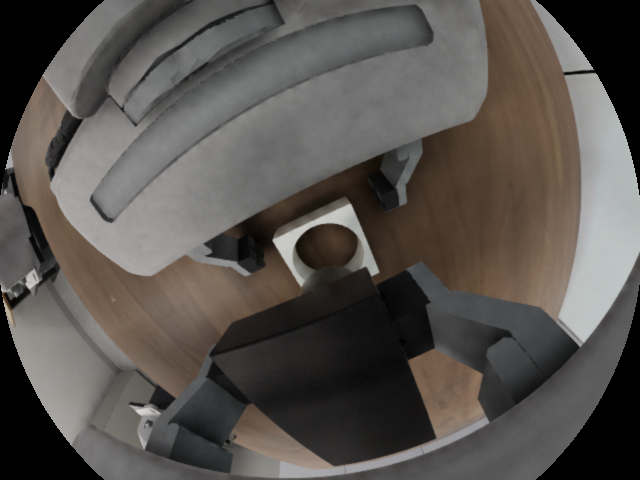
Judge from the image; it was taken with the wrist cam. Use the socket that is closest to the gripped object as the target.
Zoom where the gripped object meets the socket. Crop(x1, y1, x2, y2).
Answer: crop(180, 150, 510, 480)
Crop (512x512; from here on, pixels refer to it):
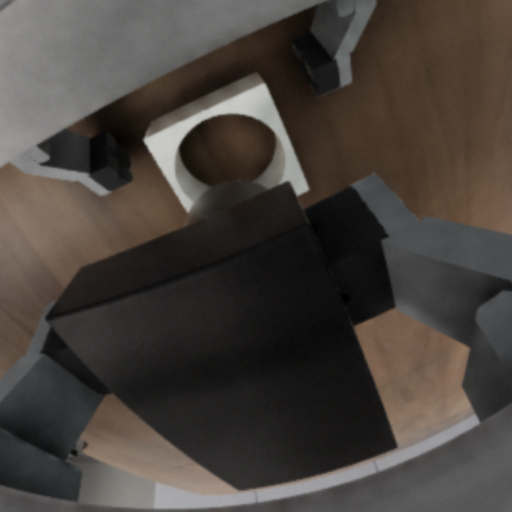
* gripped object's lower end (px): [238, 229]
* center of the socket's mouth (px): [230, 166]
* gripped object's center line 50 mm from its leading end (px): [240, 333]
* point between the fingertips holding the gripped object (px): [209, 272]
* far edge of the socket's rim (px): [237, 212]
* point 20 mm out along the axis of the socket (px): [235, 195]
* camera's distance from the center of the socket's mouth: 12.7 cm
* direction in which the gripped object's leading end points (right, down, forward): [0.05, -0.21, 0.98]
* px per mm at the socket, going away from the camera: 2.4
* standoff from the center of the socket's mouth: 0.0192 m
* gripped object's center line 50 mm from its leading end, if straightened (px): [256, 356]
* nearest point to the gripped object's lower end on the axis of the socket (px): [234, 194]
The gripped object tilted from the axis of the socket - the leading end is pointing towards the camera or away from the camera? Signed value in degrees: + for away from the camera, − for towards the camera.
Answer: 11
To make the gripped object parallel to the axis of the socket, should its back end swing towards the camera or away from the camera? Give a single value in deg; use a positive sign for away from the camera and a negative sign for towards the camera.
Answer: 11
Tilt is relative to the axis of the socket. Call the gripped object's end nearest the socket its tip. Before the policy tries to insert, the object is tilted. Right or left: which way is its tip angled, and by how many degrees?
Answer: Right, 3 degrees
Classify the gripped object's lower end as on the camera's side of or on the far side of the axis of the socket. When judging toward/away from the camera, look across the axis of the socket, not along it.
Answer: far side
